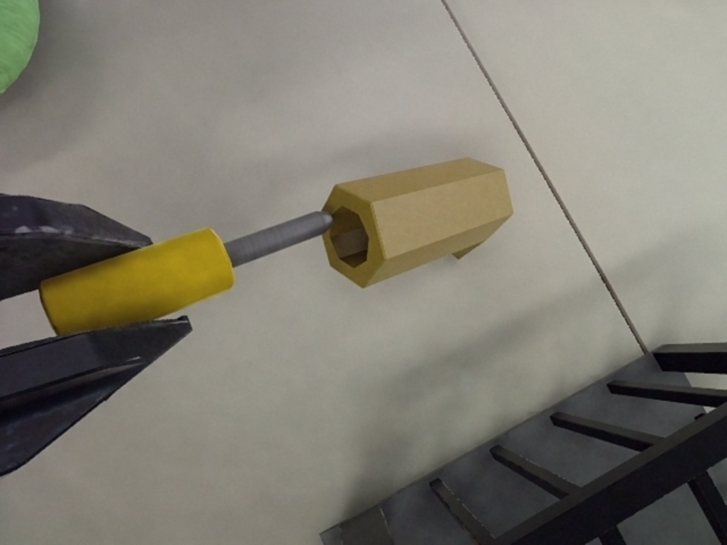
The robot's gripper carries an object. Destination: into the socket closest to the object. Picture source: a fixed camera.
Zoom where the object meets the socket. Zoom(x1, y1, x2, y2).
zoom(120, 50, 460, 390)
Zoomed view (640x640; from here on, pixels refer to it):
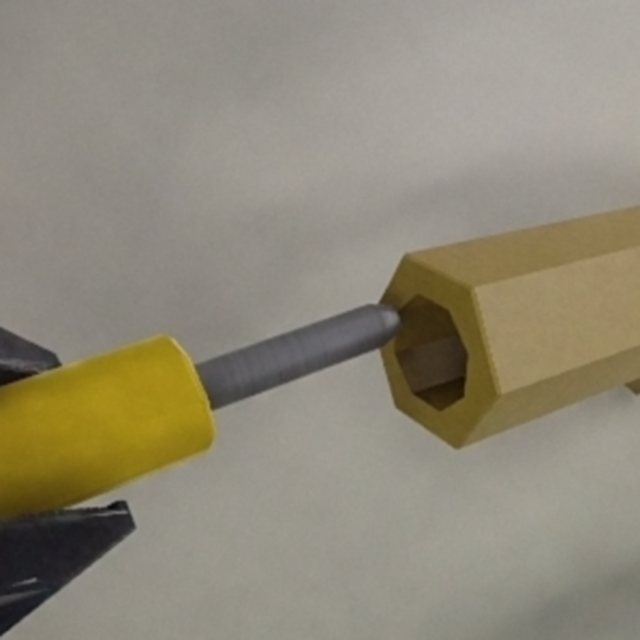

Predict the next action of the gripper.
Swing the object's back end 4.5° up in the image and 10.4° closer to the camera, pivoting on its leading end. Move the object 6 mm down in the image and 2 mm closer to the camera. Then guide it straight in.
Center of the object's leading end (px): (394, 318)
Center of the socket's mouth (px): (429, 353)
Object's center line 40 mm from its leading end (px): (91, 428)
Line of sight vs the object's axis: 65.7°
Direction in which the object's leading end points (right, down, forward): [0.83, -0.36, 0.43]
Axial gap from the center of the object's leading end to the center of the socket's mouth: 3 mm
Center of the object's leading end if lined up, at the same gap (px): (413, 358)
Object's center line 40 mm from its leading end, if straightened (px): (92, 397)
